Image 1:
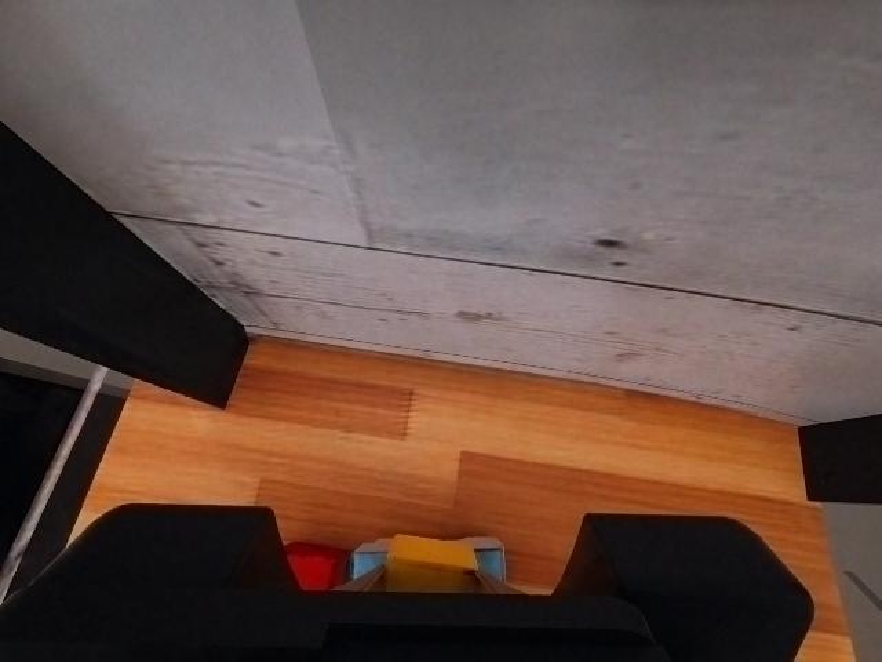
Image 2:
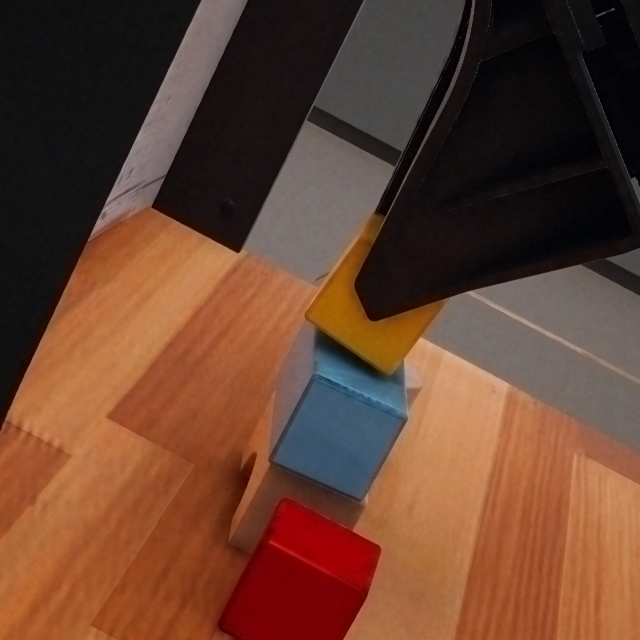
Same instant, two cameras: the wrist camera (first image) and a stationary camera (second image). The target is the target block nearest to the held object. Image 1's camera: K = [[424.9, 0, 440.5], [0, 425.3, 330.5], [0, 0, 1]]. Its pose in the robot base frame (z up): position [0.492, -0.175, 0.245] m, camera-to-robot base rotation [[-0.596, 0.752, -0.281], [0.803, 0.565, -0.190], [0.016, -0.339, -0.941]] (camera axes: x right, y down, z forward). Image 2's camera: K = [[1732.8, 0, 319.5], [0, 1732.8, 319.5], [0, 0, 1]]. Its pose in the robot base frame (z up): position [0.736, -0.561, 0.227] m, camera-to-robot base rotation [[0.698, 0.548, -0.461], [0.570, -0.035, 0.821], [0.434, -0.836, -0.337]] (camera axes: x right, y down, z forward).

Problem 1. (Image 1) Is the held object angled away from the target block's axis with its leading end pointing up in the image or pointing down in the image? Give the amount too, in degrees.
8.2° up

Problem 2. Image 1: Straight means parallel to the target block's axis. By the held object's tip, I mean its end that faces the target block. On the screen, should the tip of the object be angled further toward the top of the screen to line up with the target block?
No

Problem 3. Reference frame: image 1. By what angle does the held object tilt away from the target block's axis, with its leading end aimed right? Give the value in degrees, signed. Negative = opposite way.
0.8

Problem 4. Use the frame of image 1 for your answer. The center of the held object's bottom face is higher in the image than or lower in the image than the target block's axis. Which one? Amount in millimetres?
4.8 mm higher

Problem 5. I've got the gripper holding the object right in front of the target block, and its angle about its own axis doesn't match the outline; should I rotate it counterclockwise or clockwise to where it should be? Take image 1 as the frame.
Rotate it 9.1° counterclockwise.

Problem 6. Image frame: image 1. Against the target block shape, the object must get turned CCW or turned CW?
CCW
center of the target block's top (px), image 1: (427,592)
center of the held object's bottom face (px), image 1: (429,580)
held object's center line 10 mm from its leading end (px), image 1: (428,590)
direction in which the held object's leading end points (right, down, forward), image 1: [0.00, 0.20, 0.98]
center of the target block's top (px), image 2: (361,353)
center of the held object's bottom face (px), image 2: (352,332)
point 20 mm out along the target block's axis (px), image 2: (392,293)
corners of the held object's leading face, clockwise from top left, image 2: (318,287), (400,346), (388,379), (301,317)
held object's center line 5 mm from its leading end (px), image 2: (362,318)
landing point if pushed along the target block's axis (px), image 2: (345,345)
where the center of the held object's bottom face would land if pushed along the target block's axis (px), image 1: (429,577)
